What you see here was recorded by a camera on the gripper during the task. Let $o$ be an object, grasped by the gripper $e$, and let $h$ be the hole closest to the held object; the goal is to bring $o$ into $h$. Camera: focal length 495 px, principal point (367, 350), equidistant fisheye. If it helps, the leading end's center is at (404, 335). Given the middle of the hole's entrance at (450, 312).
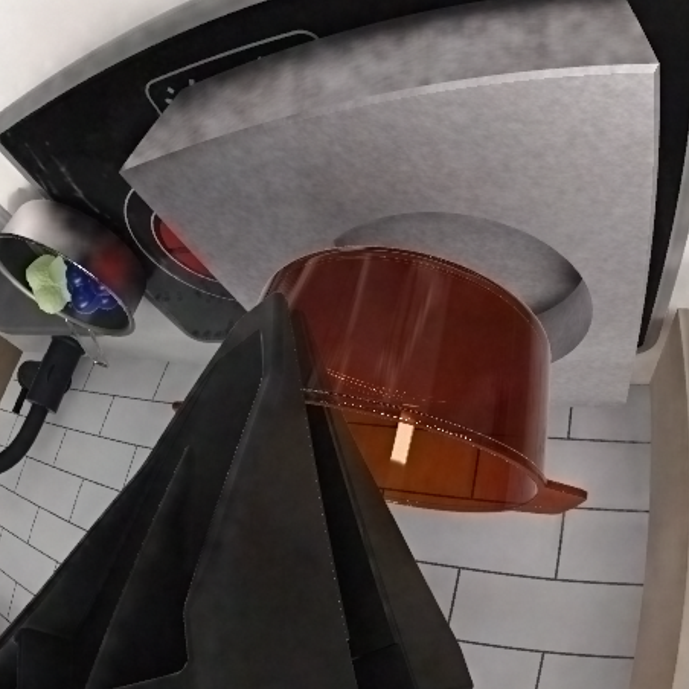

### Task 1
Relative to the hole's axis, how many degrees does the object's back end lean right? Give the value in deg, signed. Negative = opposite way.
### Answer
-1

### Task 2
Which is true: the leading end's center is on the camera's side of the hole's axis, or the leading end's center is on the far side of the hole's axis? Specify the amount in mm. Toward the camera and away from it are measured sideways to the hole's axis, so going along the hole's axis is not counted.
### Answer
6.8 mm to the camera's side

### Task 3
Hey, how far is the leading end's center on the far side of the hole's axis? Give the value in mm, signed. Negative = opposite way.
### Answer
-6.8

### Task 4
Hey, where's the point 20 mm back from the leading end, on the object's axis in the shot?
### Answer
(388, 402)

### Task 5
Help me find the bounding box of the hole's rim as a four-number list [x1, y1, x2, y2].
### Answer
[313, 212, 592, 377]

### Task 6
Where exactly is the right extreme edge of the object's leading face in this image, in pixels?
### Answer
(541, 365)

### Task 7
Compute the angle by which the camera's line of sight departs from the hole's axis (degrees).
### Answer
57

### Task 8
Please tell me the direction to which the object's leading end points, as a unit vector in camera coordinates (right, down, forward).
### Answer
[0.24, -0.87, 0.44]

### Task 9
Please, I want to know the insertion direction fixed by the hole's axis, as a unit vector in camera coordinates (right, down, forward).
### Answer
[0.21, -0.87, 0.45]

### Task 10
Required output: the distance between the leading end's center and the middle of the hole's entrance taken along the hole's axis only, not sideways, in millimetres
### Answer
14.6

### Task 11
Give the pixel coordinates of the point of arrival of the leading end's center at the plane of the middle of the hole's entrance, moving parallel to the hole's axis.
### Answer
(413, 293)
